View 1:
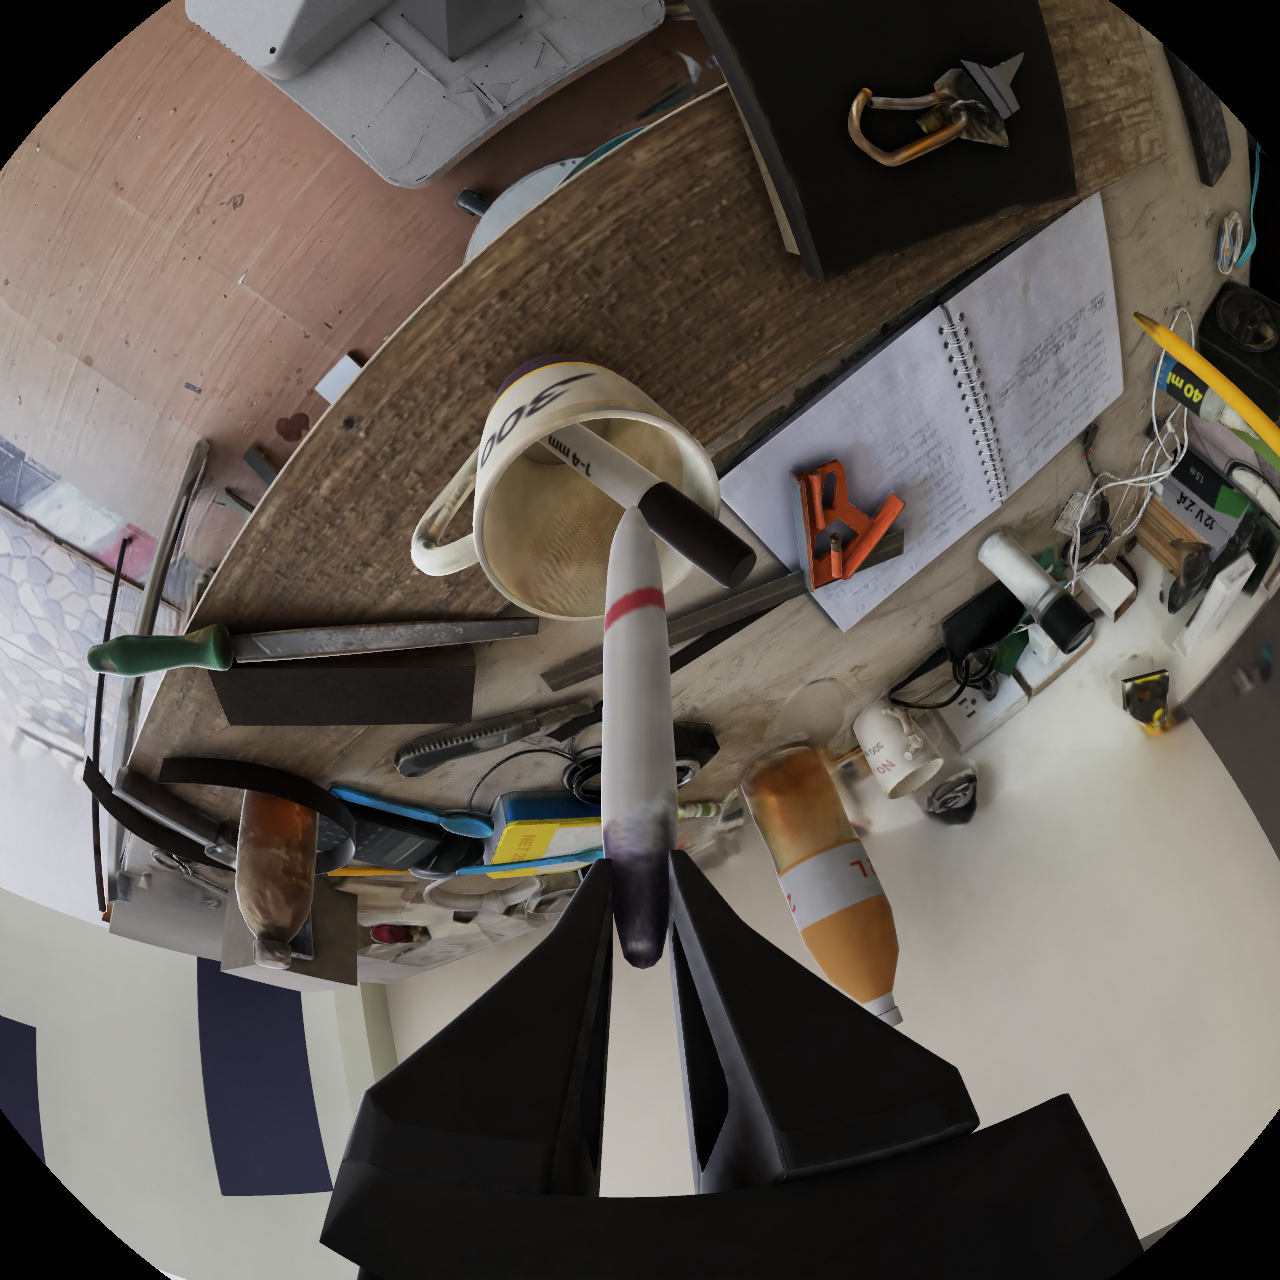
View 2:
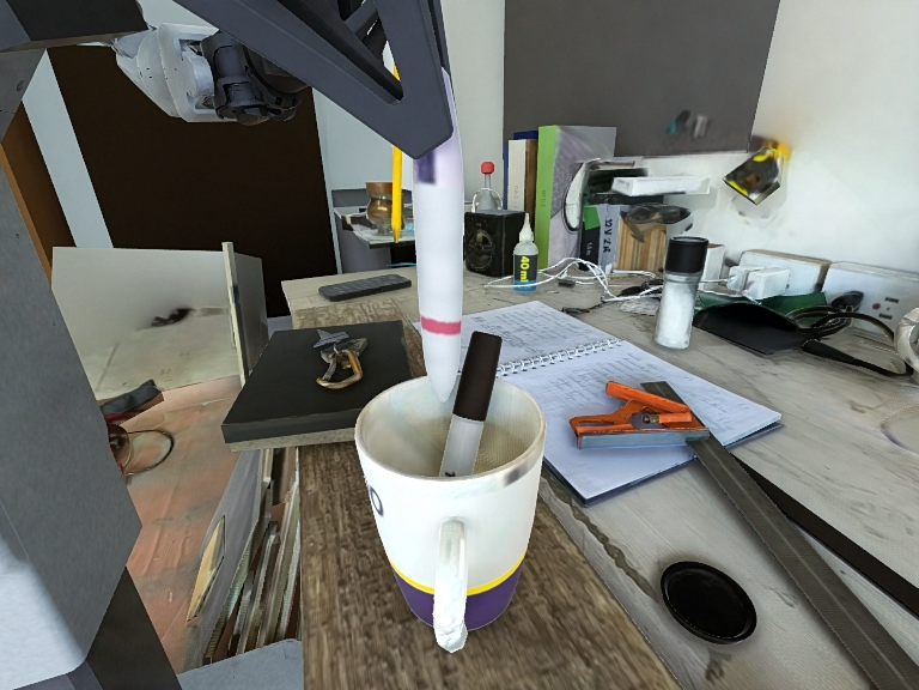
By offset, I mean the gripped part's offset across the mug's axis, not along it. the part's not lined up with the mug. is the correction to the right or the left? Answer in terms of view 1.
to the left

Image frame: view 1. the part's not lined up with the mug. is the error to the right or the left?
to the right

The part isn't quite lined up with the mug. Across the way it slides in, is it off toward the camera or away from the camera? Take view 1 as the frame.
toward

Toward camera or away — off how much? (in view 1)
3 mm toward the camera.

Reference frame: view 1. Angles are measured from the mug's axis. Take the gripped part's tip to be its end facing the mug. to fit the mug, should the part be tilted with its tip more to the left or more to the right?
left
